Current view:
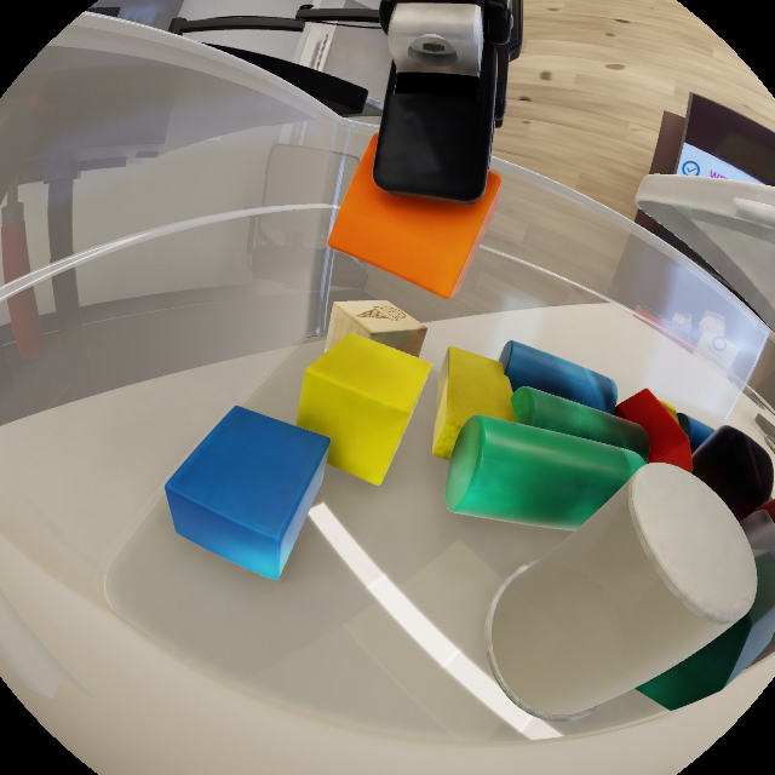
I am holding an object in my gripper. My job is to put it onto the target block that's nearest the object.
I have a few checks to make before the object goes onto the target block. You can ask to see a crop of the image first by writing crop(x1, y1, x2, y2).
crop(210, 100, 580, 470)
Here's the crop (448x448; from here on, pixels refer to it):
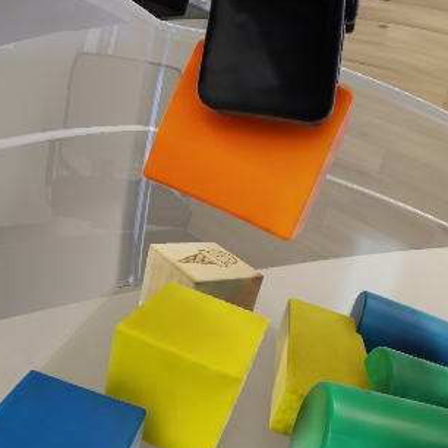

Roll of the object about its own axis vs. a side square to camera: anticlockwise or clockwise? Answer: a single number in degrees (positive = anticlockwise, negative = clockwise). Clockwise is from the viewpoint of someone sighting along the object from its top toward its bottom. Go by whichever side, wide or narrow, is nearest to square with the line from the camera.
-13

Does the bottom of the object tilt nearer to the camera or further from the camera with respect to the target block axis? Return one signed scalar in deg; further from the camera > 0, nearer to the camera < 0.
-7

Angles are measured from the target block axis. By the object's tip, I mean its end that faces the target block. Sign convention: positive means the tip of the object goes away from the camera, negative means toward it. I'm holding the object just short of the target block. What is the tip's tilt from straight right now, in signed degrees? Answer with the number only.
-7

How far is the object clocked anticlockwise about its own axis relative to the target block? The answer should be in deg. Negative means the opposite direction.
-1

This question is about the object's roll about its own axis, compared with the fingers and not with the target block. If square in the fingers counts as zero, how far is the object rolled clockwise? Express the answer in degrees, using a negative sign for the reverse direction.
0

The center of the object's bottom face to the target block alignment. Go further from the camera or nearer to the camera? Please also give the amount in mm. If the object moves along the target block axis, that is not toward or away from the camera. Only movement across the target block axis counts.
0.0 mm

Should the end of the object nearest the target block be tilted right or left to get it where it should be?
right
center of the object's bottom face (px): (229, 207)
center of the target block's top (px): (200, 319)
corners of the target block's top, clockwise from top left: (113, 324), (169, 279), (271, 316), (243, 376)
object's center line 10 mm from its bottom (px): (249, 164)
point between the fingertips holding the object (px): (269, 130)
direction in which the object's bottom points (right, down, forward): [-0.40, 0.83, 0.40]
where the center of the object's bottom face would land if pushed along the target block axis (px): (200, 319)
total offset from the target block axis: 0.1 mm
